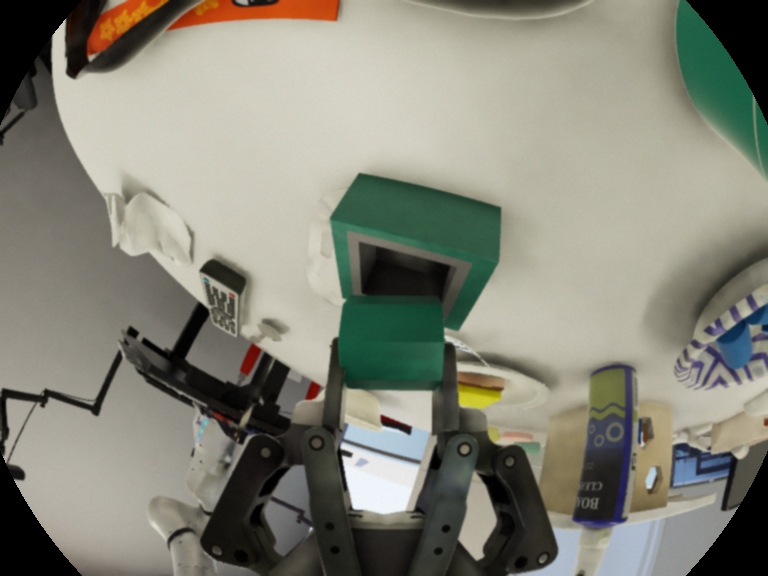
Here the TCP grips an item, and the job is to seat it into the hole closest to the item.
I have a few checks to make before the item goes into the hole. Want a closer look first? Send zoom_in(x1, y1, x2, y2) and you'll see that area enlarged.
zoom_in(310, 200, 520, 410)
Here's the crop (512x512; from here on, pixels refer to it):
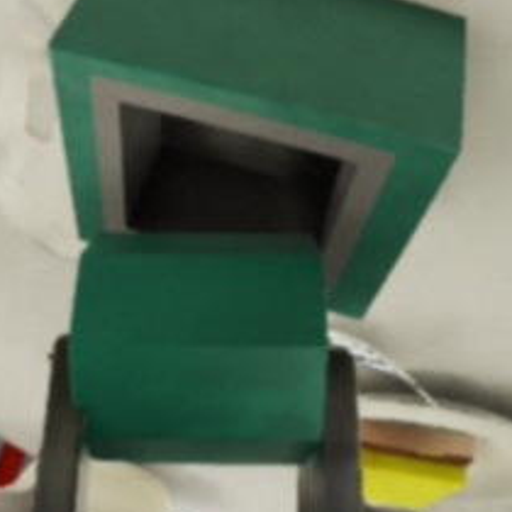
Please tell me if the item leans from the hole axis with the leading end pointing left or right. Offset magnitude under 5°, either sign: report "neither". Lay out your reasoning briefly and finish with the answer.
Leading end at (205, 255)
30 mm back along its center line: (200, 402)
If it were straight, that would be at (157, 396)
The difference has a component of 42.3 px right
At about 5.72 px/mm, that's 42.3 / 5.72 = 7.4 mm
Its rear end leans asin(7.4 / 30) = 14° that way, so its leading end points left
Answer: left
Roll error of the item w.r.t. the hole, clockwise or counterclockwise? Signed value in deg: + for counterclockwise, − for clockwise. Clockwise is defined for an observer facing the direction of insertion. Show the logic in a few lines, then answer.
Across its leading end, its midline runs from (103, 254) to (307, 256)
Matched to the hole, that would run from (102, 249) to (306, 261)
So it's rolled about 5° counterclockwise
Answer: 5
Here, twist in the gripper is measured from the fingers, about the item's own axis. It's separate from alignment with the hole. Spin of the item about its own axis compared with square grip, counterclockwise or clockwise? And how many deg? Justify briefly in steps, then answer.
Across its leading end, its midline runs from (103, 254) to (307, 256)
Square in the fingers, that would run from (102, 248) to (306, 262)
So it's rolled about 7° counterclockwise
Answer: 7° counterclockwise
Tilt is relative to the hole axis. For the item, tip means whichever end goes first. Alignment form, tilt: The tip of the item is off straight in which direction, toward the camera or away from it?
The tip is off straight by 3° away from the camera.
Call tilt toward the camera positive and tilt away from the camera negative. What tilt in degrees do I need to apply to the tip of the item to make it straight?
+3°
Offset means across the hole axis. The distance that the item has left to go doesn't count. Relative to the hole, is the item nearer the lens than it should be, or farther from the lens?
Farther
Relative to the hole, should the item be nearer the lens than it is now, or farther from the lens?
Nearer
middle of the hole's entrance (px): (226, 200)
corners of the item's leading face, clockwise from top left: (96, 227), (313, 229), (303, 280), (110, 278)
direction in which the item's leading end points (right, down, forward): [0.05, -0.83, 0.56]
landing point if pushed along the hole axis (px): (213, 231)
